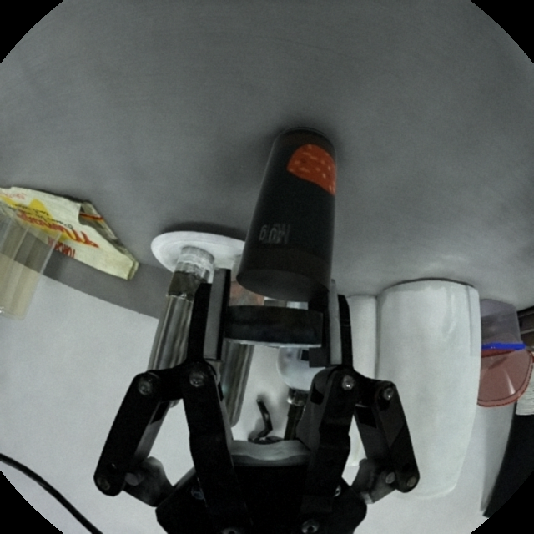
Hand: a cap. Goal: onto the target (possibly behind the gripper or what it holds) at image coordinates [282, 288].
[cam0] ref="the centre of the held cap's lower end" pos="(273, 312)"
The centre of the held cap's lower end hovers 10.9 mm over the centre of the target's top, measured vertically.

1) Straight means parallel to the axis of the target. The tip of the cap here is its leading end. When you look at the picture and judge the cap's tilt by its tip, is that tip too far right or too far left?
The tip is too far left.

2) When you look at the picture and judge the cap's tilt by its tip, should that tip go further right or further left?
The tip should go further right.

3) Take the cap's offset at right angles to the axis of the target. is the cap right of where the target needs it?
no

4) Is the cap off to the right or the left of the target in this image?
The left

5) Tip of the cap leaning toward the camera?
Yes

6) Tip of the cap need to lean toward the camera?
No
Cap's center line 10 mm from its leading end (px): (271, 336)
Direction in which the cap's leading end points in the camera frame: [0.07, -0.95, 0.30]
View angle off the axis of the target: 73°
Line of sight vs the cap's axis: 84°
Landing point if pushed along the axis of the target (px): (278, 287)
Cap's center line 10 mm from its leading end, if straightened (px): (268, 336)
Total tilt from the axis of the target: 9°
